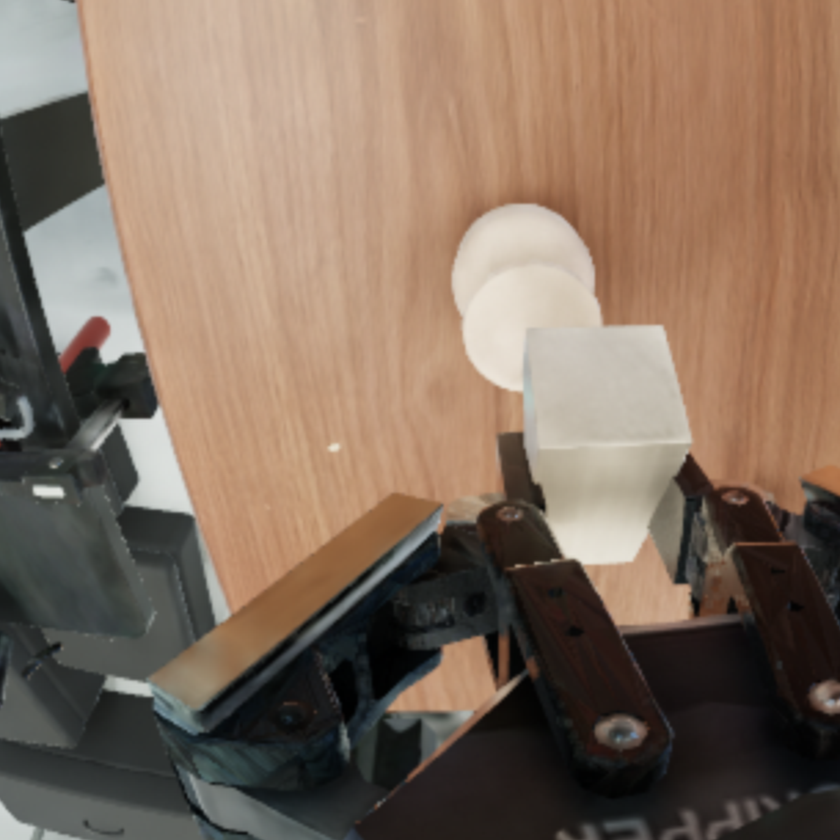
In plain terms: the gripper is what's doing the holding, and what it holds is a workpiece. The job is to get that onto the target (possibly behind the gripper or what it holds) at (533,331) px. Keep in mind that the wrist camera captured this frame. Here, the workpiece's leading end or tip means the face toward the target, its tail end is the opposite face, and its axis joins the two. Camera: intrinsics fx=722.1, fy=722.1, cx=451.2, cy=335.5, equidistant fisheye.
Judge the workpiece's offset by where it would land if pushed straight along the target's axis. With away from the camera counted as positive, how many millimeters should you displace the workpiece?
-3.0 mm

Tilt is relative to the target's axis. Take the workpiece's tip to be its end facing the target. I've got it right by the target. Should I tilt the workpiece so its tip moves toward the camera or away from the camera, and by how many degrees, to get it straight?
Tip away from the camera, 26°

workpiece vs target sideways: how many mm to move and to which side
7.6 mm, left
